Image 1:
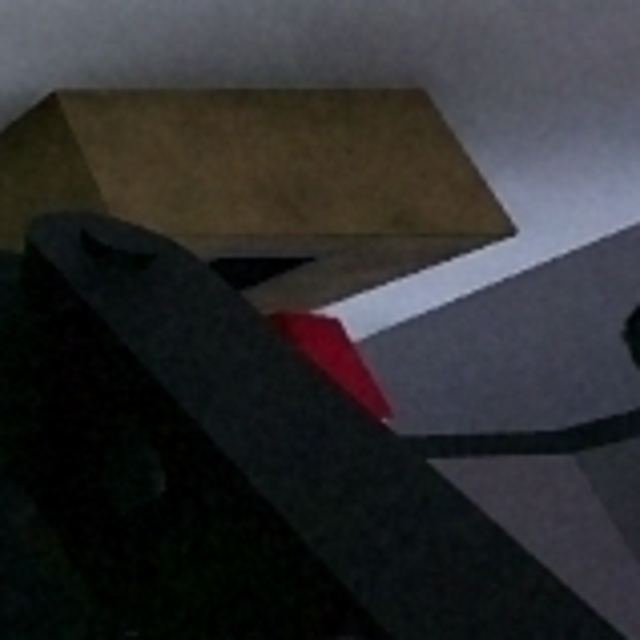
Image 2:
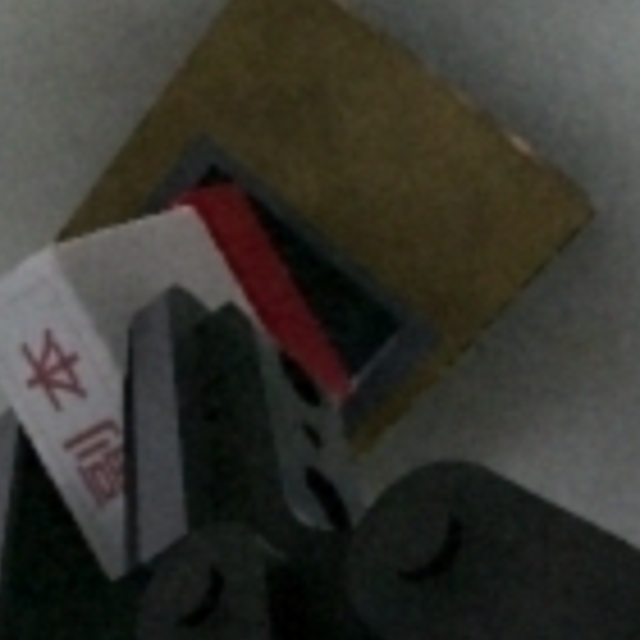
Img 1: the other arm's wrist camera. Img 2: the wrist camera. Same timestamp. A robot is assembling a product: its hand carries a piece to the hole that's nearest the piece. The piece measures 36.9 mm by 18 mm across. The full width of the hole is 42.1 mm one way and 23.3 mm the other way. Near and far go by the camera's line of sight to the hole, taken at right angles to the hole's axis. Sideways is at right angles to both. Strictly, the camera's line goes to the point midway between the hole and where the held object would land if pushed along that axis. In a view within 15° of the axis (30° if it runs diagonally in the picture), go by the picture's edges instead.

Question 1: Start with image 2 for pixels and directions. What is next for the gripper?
Turn the piece 19 degrees counterclockwise, as seen from its back end. Then push it straight in.
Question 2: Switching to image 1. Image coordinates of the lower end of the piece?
(231, 336)
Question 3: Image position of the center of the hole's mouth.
(207, 284)
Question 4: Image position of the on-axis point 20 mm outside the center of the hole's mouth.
(252, 376)
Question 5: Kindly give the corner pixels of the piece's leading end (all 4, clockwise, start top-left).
(131, 355), (281, 309), (338, 316), (186, 360)
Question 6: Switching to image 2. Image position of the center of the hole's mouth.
(266, 296)
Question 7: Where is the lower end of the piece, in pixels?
(247, 311)
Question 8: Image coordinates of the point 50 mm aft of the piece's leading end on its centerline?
(129, 385)
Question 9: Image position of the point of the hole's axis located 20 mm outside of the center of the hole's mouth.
(235, 321)
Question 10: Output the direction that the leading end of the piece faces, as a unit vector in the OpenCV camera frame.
[0.34, -0.14, 0.93]
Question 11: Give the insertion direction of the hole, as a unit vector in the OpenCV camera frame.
[0.32, -0.18, 0.93]
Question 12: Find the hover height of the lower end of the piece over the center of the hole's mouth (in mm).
11 mm
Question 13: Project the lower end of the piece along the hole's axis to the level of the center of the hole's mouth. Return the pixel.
(264, 297)
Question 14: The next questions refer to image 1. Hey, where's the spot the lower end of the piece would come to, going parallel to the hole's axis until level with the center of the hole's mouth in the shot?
(206, 284)
